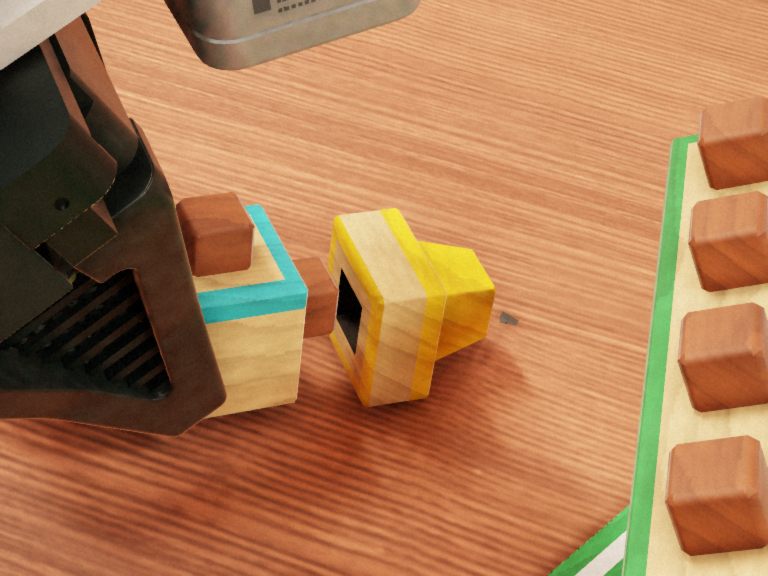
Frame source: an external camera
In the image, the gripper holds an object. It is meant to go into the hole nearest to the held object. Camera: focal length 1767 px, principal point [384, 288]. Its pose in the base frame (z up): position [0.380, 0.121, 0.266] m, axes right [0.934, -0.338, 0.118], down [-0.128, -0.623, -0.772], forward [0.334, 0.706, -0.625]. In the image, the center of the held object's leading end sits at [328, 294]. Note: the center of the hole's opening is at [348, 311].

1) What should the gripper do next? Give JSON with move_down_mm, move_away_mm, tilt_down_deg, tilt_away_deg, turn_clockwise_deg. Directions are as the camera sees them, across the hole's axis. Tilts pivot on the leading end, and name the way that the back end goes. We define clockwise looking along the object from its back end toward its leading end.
{"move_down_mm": 4.3, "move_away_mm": 6.2, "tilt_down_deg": -1, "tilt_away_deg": 1, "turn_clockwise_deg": 2}

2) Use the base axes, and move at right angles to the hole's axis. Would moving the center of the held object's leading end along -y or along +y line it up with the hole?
+y

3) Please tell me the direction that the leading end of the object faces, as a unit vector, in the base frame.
[1.00, 0.02, 0.00]

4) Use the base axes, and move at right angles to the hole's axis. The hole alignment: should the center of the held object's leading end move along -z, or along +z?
-z

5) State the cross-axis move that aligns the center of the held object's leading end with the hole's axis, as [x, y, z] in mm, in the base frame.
[0.0, 1.7, -7.3]

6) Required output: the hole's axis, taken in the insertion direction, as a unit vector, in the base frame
[1.00, 0.00, 0.00]

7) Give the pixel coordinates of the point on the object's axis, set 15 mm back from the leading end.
[263, 304]

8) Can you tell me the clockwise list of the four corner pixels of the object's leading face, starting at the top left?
[320, 251], [342, 288], [336, 337], [315, 300]

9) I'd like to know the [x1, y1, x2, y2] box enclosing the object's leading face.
[315, 251, 342, 337]

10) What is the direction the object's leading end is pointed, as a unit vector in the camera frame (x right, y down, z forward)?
[0.93, -0.15, 0.35]

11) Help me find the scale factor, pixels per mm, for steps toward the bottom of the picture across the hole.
4.5

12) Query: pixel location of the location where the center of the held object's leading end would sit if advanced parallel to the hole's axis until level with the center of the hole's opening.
[354, 291]

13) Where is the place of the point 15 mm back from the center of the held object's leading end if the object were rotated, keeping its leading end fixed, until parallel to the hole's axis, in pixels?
[262, 303]
